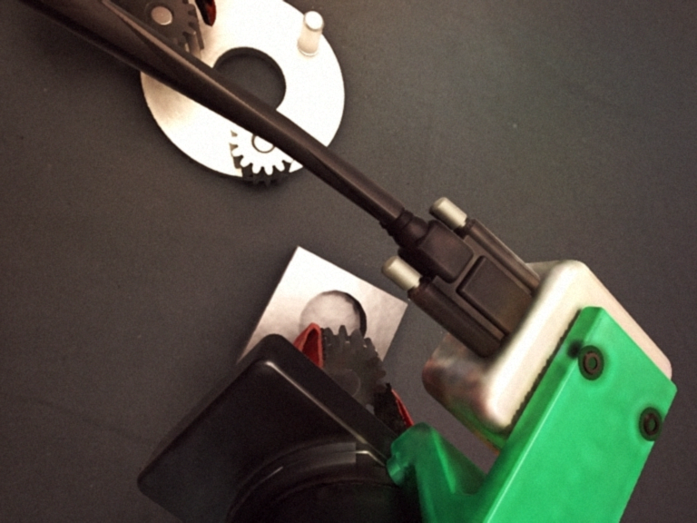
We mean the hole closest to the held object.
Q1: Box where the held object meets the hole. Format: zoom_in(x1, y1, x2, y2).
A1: zoom_in(210, 230, 440, 460)
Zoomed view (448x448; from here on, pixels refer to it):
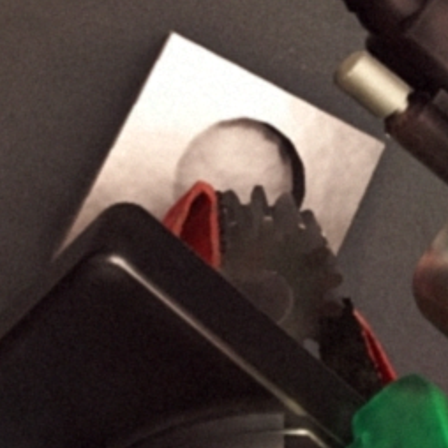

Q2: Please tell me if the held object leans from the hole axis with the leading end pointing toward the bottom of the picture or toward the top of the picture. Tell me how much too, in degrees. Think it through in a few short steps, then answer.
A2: Leading end at [253, 256]
20 mm back along its center line: [259, 290]
If it were straight, that would be at [272, 274]
The difference has a component of 14.9 px toward the bottom of the picture
At about 4.0 px/mm, that's 14.9 / 4.0 = 3.7 mm
Its tail end leans asin(3.7 / 20) = 11° that way, so its leading end points toward the top of the picture
Answer: up, 11 deg

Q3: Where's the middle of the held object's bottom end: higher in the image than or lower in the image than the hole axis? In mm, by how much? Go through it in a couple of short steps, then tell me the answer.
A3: Leading end at [253, 256], hole at [241, 185]
Gap along the axis ≈ 34.7 mm
Pushed straight in, it lands at [228, 232]
Its miss has a component of 46.7 px toward the bottom of the picture
Scale that way ≈ 3.0 px/mm
Offset = 46.7 / 3.0 = 15.6 mm
Answer: lower, 15.6 mm

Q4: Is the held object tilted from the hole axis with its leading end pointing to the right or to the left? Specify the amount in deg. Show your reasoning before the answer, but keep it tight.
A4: Leading end at [253, 256]
20 mm back along its center line: [259, 290]
If it were straight, that would be at [272, 274]
The difference has a component of 12.3 px to the left
At about 3.81 px/mm, that's 12.3 / 3.81 = 3.2 mm
Its tail end leans asin(3.2 / 20) = 9° that way, so its leading end points to the right
Answer: right, 9 deg
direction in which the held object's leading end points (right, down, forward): [-0.10, -0.13, 0.99]
